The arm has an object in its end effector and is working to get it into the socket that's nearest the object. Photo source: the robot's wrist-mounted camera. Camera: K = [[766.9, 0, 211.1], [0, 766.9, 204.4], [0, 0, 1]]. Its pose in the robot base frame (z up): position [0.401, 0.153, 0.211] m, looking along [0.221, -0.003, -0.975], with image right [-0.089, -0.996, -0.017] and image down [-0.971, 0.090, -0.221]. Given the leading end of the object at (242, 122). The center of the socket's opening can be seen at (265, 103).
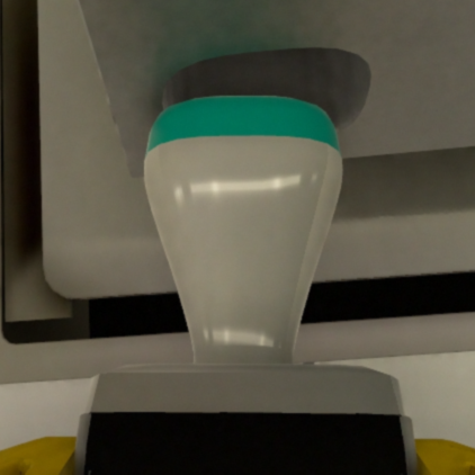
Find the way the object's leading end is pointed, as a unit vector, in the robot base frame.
[0.97, -0.10, -0.21]

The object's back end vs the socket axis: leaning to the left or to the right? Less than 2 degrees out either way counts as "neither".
left

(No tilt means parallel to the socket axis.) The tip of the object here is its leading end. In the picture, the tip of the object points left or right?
right

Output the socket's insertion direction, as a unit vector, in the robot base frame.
[0.98, 0.00, -0.20]

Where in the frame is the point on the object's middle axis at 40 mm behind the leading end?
(243, 399)

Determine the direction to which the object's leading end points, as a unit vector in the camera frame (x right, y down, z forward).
[0.01, -0.91, 0.42]

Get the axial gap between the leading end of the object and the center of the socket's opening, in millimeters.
3 mm

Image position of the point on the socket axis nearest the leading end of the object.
(267, 118)

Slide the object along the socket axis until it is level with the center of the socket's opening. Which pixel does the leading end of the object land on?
(240, 107)
